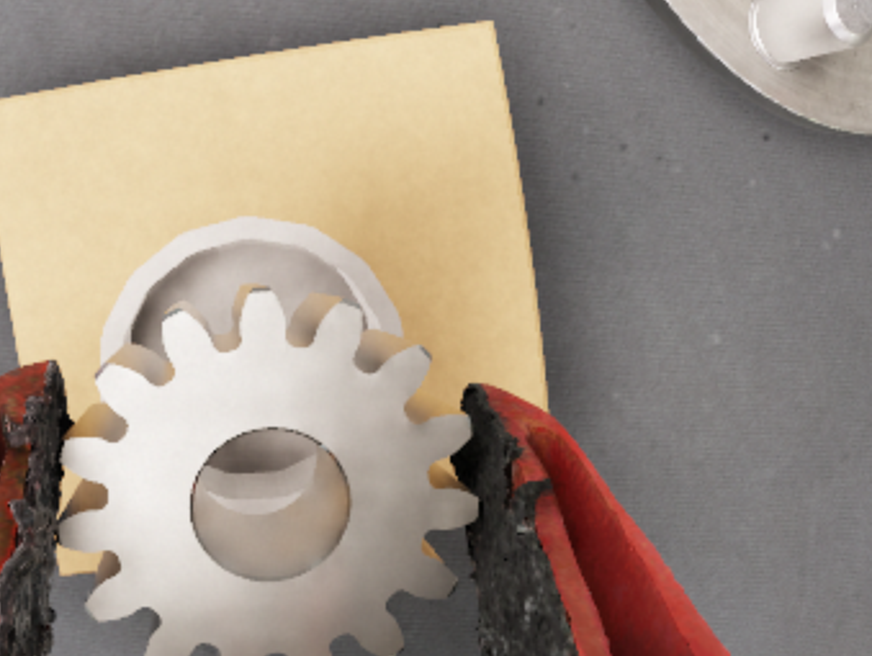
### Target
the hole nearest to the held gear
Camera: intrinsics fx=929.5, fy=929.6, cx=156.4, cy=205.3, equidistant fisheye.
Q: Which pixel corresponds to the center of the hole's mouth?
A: (253, 373)

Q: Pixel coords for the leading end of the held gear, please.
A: (256, 455)

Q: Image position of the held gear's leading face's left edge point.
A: (83, 453)

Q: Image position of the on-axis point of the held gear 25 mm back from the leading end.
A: (270, 505)

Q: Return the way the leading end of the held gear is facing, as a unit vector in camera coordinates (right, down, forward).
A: [0.05, 0.07, 1.00]

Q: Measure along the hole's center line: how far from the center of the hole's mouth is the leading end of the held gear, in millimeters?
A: Hard to tell from nearly end-on: roughly 25 to 42 mm. A side view would settle it.

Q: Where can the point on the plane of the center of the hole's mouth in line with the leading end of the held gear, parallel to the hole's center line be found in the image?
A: (246, 389)

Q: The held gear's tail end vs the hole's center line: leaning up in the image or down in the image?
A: Up

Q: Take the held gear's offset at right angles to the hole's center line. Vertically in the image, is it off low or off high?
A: Low

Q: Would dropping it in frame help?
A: No
